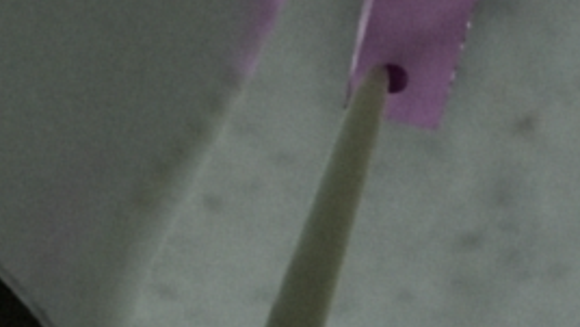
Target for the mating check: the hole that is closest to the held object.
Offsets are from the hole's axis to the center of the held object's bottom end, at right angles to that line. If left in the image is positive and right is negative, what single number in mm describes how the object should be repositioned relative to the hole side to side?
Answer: -1.9 mm

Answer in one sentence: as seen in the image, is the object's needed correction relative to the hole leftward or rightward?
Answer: Its needed correction is rightward.

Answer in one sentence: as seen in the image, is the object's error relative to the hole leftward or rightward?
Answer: Its error is leftward.

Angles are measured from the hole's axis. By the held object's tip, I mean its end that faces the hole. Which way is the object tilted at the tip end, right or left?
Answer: Right

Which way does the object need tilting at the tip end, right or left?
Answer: Left

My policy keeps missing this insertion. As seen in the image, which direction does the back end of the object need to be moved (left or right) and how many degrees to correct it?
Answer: Right, 3 degrees

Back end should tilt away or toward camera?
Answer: away

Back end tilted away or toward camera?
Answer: toward

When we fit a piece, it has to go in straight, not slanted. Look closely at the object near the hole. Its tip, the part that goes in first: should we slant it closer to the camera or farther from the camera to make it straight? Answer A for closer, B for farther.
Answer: A

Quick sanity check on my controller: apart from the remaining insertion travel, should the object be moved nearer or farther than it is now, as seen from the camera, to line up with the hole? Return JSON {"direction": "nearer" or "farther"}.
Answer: {"direction": "farther"}

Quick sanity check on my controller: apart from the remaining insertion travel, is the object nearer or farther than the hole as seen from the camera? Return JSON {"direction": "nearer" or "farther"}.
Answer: {"direction": "nearer"}

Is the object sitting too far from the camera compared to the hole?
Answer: No
